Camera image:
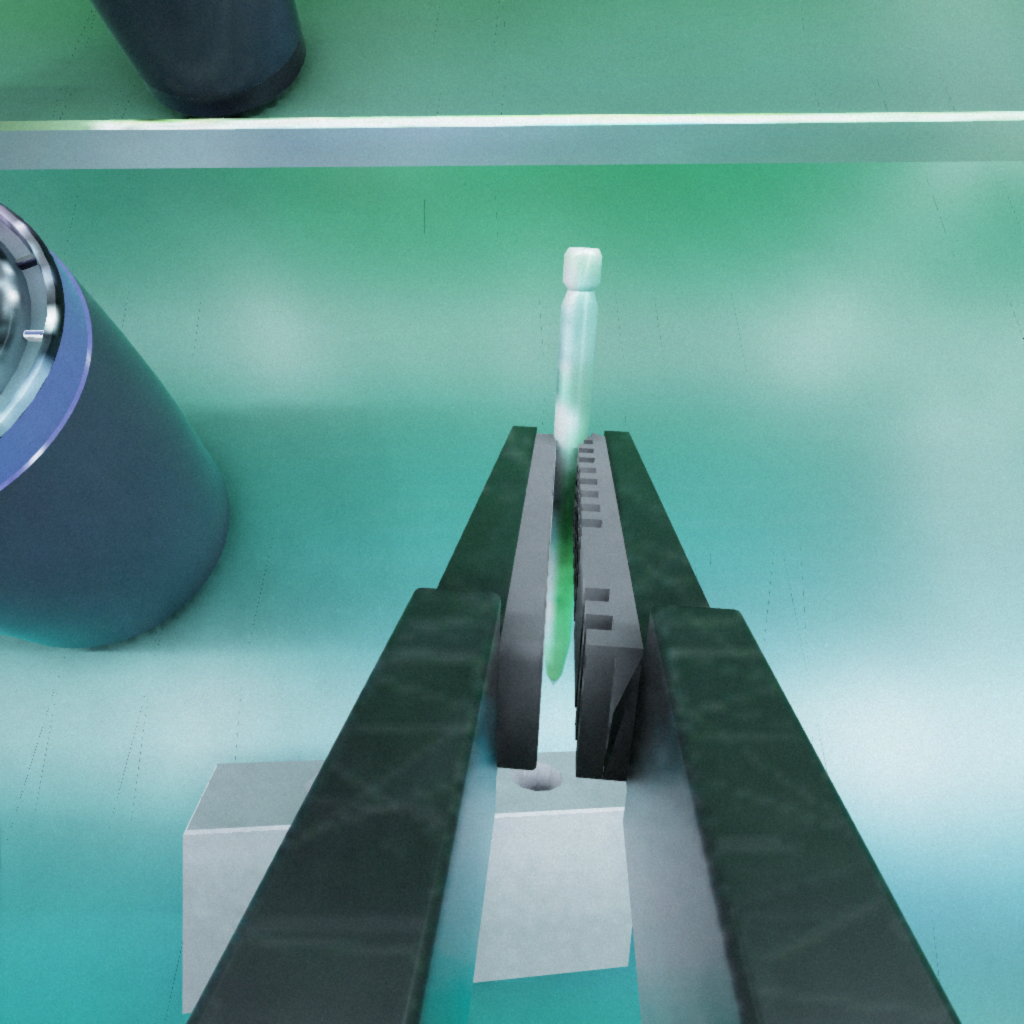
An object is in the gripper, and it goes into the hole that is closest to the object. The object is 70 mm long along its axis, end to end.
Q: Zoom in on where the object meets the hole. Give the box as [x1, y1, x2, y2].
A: [360, 520, 690, 850]
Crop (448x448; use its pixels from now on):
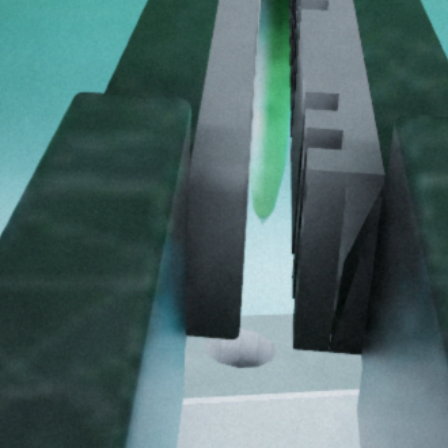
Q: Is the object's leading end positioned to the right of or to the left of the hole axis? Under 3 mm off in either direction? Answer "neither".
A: neither
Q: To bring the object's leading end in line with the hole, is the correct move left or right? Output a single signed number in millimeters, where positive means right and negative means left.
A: -1.6
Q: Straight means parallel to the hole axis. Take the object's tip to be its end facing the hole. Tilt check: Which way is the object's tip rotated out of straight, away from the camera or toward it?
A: The tip is rotated 18° away from the camera.
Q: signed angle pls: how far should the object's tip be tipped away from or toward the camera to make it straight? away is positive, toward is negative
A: -18°
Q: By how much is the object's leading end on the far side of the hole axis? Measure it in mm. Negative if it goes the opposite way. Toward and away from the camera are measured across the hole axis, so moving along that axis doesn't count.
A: -0.2
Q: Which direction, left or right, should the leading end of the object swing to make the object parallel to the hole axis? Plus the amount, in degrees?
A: Left, 1 deg
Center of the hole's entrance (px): [239, 347]
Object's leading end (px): [262, 225]
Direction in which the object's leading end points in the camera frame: [-0.03, 0.90, 0.43]
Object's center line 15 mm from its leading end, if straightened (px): [271, 110]
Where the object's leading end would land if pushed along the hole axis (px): [252, 349]
